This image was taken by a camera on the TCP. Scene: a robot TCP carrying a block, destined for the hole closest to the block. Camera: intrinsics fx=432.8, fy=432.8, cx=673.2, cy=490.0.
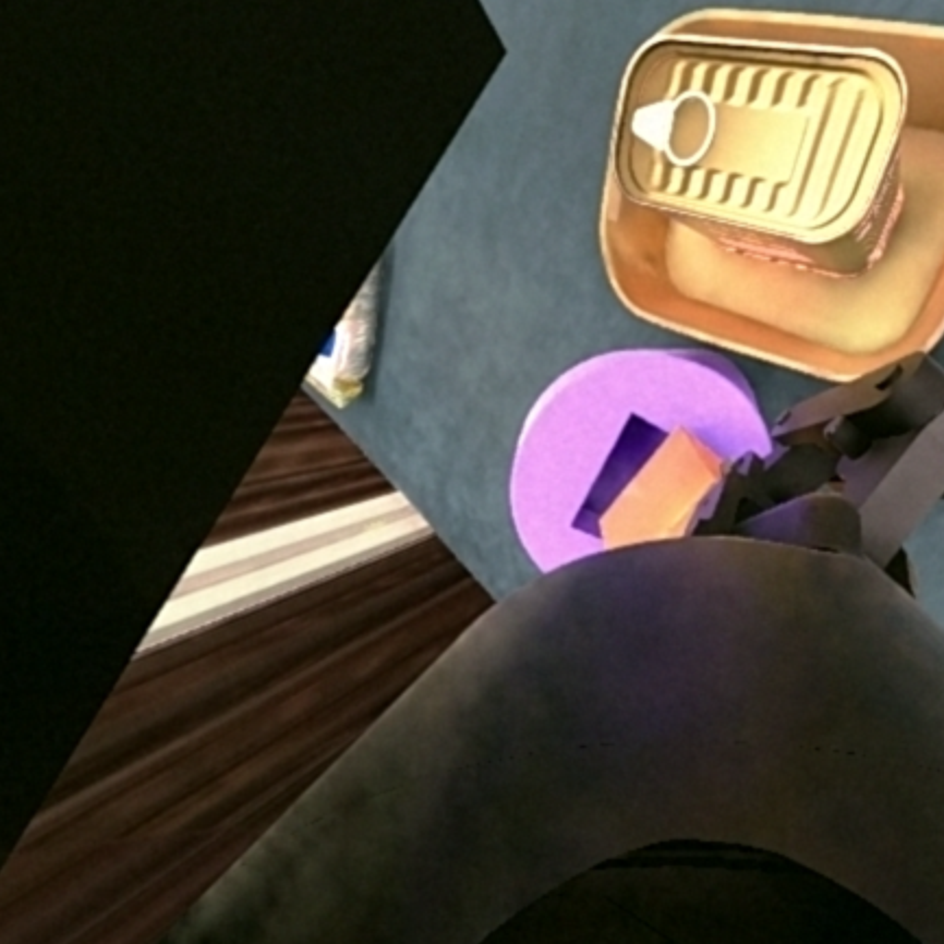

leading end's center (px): [680, 503]
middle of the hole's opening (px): [652, 495]
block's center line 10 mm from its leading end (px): [687, 514]
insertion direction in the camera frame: [-0.26, -0.36, 0.90]
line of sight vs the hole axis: 25 deg
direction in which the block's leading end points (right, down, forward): [-0.25, -0.43, 0.87]
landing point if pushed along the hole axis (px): [676, 497]
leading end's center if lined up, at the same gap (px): [656, 501]
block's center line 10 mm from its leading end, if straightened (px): [687, 512]

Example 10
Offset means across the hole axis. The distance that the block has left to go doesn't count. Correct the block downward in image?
No

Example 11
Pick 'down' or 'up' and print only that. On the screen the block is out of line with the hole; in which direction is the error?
down

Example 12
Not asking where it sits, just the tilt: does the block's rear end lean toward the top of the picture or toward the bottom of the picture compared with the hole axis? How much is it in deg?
5 deg down

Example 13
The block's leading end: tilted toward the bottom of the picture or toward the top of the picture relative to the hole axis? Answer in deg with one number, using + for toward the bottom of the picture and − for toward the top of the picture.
-5

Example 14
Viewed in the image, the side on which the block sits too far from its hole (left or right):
Right

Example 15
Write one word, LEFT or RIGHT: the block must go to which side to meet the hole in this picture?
LEFT

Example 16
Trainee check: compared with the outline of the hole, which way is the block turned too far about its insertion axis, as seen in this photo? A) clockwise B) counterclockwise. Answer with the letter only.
A

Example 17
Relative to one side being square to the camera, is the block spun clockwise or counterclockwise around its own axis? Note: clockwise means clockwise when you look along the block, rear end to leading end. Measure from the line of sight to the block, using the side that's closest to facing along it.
counterclockwise
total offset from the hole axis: 11.3 mm
